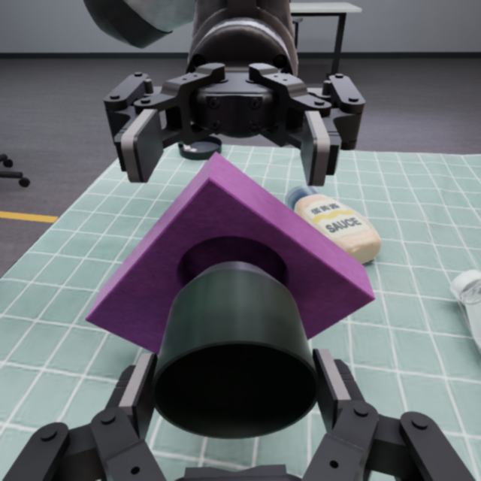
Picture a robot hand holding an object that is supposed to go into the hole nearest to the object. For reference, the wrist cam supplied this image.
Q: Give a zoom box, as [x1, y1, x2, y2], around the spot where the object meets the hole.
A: [120, 150, 390, 420]
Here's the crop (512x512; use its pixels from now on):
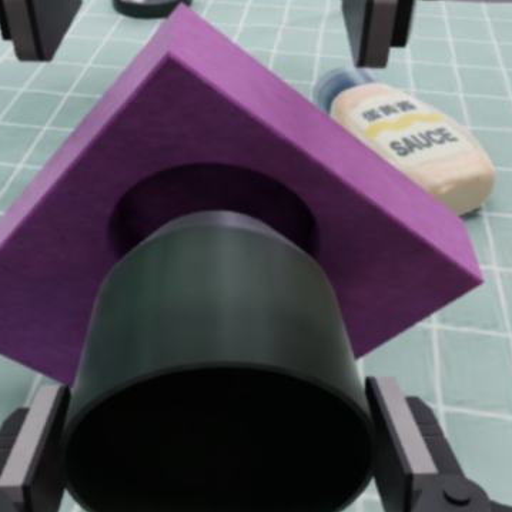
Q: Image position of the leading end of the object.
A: (214, 270)
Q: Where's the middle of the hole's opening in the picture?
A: (213, 247)
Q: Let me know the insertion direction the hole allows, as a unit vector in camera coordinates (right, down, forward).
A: [0.05, -0.62, 0.79]
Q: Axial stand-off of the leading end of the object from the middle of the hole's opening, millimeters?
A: 3.1 mm
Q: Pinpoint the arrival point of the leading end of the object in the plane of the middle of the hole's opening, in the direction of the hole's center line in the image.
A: (215, 263)
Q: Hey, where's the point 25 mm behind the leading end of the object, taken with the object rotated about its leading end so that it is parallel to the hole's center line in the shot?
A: (209, 332)
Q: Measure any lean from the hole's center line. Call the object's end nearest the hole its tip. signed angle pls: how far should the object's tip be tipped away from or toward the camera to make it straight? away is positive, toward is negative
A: -4°
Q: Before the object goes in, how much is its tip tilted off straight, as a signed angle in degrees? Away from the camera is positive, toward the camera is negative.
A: +4°
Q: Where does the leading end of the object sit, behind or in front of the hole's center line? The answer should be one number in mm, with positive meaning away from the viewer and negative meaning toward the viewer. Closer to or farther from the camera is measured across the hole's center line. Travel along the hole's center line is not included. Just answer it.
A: +7.0
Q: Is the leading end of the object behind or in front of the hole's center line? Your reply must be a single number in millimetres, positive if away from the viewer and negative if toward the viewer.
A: +7.0
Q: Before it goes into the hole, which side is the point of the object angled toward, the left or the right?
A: It's angled toward the left.
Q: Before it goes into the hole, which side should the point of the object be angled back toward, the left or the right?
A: It should be angled back toward the right.
